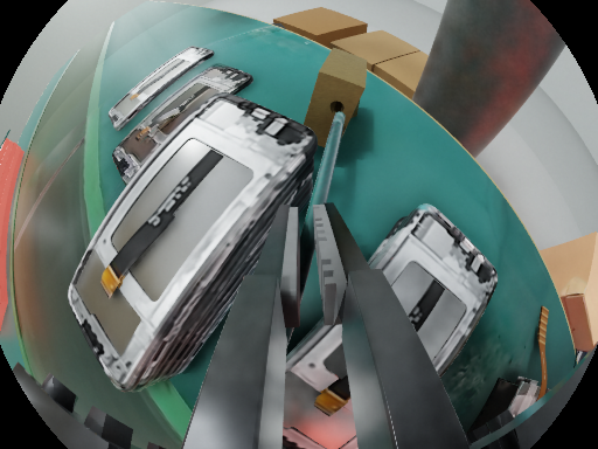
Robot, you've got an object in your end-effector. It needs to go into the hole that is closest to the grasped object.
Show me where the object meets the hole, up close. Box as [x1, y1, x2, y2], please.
[280, 50, 400, 170]
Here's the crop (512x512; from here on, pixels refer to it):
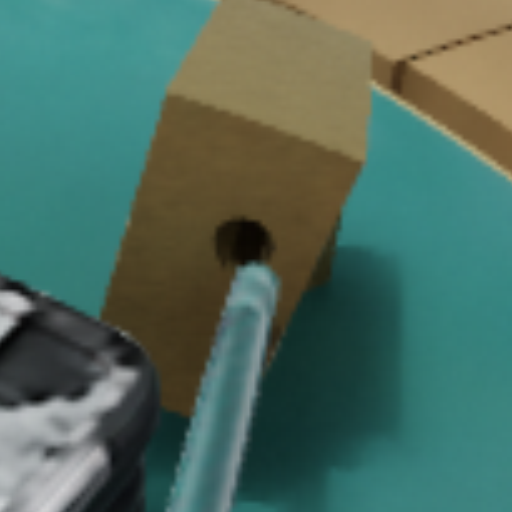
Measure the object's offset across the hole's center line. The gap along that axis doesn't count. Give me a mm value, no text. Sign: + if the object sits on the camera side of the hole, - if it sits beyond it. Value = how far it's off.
-1.5
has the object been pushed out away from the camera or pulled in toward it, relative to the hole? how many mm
pushed out away from the camera, 1.5 mm
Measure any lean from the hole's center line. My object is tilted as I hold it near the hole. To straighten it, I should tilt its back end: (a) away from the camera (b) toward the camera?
b
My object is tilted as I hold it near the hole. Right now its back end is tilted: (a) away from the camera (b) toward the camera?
a
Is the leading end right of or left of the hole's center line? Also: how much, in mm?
2.7 mm right
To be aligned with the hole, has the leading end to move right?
no
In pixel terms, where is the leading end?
(258, 280)
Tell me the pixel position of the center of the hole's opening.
(244, 248)
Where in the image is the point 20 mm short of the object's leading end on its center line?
(232, 389)
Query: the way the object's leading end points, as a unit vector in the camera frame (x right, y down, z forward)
[0.26, -0.89, 0.37]
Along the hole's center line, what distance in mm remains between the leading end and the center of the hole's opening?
4.3 mm
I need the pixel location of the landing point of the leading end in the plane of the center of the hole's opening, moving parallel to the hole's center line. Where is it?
(262, 263)
